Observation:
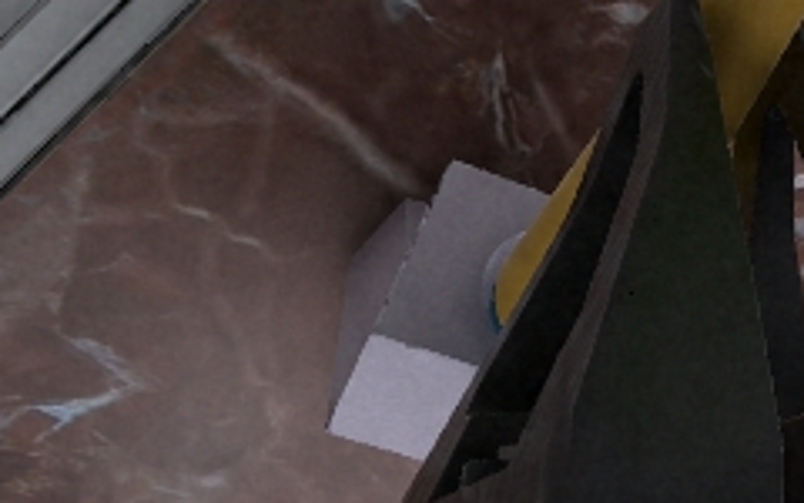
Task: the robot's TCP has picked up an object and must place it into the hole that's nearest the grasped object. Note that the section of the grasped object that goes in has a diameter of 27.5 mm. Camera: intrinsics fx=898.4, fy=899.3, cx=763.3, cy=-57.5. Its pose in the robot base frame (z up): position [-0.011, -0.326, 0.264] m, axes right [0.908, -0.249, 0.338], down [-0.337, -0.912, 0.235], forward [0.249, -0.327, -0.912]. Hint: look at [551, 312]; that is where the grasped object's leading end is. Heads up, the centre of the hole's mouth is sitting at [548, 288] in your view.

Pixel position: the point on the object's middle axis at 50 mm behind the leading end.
[648, 163]
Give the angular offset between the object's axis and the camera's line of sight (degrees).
35°
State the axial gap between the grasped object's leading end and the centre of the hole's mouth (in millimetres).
7.2 mm
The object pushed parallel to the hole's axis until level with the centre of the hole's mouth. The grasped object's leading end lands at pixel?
[541, 327]
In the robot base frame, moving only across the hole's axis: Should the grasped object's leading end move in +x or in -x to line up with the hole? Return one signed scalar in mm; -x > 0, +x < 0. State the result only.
-3.5
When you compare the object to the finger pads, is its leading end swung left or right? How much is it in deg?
Right, 1°
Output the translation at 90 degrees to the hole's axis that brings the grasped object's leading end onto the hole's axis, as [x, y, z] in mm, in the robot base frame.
[3.5, 3.0, -7.5]
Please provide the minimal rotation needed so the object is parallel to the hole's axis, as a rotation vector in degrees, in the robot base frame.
[4, -4, 1]
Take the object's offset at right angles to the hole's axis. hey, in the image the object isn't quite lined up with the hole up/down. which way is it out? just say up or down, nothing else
down
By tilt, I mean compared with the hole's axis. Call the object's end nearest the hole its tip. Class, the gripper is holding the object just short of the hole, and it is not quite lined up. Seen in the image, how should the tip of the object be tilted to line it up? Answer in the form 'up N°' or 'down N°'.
up 6°
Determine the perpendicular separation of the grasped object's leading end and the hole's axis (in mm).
8.8 mm
